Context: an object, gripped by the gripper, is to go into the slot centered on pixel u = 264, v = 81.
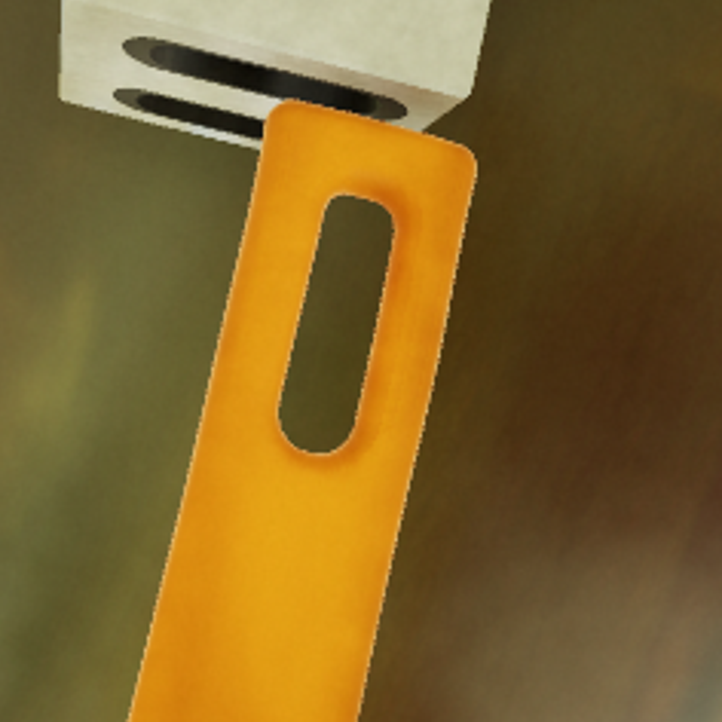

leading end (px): [376, 122]
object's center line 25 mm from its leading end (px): [324, 367]
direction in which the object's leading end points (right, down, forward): [0.22, -0.95, 0.23]
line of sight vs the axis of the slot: 76°
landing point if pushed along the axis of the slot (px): [384, 87]

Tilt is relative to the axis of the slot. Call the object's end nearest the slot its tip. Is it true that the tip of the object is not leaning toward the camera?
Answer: Yes

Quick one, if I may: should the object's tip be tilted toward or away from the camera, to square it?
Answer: Toward

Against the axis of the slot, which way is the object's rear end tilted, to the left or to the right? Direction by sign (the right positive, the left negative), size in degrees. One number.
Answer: 0

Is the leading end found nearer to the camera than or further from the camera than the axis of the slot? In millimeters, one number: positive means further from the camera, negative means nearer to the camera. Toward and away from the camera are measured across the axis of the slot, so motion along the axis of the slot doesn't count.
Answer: -8.1
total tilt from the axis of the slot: 8°
